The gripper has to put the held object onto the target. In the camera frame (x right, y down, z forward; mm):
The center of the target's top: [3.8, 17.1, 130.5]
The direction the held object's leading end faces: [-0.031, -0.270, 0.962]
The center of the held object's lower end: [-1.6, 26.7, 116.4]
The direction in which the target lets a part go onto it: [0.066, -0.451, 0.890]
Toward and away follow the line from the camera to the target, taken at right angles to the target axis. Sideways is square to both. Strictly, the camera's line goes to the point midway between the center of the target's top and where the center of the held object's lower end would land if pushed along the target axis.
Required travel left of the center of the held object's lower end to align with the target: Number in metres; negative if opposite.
-0.0041
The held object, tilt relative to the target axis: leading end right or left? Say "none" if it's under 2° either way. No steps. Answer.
left
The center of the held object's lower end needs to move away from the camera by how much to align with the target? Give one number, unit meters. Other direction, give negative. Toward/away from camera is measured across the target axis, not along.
-0.0025
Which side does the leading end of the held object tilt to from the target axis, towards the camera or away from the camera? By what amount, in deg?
12° away
